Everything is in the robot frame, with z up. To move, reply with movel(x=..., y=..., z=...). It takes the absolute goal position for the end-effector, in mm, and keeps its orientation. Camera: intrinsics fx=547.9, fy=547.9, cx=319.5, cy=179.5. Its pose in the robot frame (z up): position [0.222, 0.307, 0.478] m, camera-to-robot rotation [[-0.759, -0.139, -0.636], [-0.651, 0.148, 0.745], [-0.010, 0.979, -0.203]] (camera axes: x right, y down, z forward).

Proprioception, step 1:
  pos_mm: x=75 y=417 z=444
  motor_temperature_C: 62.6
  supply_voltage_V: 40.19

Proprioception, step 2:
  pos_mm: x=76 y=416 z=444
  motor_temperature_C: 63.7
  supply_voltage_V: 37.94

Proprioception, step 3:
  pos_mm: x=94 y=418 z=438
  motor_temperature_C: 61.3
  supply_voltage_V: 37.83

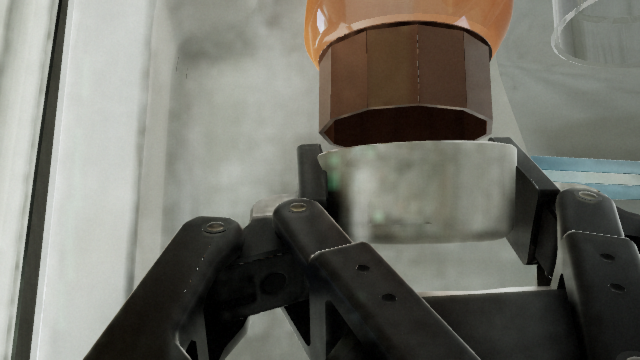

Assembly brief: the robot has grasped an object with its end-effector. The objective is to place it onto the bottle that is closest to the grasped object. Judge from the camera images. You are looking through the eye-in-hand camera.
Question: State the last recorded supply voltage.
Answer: 37.83 V
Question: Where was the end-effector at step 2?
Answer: x=76 y=416 z=444
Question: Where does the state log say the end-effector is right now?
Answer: x=94 y=418 z=438
